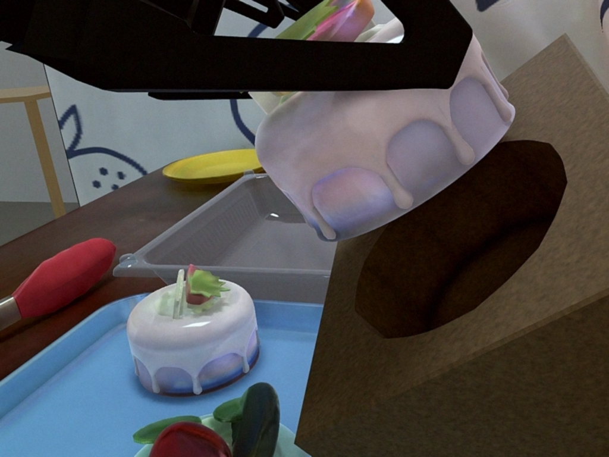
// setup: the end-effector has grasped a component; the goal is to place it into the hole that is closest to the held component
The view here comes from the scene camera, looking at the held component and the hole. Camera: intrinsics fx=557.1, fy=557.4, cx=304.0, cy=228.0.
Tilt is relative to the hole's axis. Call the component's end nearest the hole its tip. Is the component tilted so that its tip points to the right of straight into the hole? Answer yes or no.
no
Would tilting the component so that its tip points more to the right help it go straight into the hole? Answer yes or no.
yes
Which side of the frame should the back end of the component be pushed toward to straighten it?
Left
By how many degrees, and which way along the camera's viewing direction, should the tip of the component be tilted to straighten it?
6° away from the camera
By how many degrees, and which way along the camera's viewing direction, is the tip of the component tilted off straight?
6° toward the camera
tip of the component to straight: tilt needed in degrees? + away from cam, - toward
+6°
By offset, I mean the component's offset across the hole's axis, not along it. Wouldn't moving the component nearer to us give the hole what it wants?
Yes
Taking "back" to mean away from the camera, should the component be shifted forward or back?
forward
